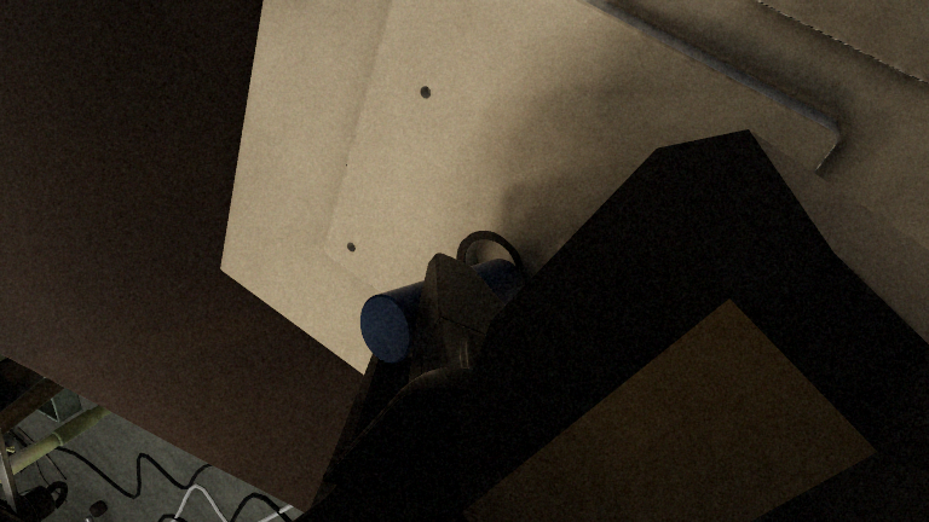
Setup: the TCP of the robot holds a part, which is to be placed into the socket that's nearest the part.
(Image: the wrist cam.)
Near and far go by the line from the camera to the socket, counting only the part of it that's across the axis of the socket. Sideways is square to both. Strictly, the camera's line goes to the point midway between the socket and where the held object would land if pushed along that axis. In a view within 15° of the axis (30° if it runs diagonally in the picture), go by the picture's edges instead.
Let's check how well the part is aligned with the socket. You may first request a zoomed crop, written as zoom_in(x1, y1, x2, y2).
zoom_in(360, 190, 600, 430)
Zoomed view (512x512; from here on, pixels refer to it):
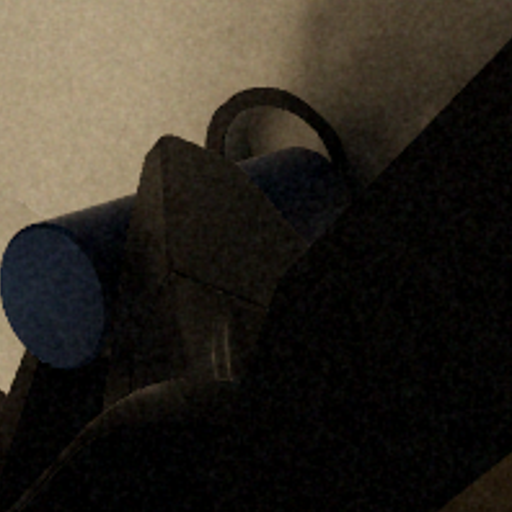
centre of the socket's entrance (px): (275, 164)
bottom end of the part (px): (303, 205)
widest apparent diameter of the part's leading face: 121 px
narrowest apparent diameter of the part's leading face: 98 px
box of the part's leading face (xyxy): [253, 146, 355, 264]
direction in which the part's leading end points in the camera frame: [0.59, -0.17, 0.79]
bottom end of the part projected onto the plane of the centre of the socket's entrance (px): (317, 191)
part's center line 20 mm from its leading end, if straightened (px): (231, 274)

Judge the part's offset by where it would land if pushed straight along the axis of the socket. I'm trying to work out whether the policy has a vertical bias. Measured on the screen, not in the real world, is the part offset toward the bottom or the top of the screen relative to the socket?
Bottom

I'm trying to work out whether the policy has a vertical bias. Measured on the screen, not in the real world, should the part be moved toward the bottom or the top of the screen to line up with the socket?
Top

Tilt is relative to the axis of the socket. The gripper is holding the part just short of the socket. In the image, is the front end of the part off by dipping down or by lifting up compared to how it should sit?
down

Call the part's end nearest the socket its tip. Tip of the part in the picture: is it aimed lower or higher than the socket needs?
lower
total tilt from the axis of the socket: 14°
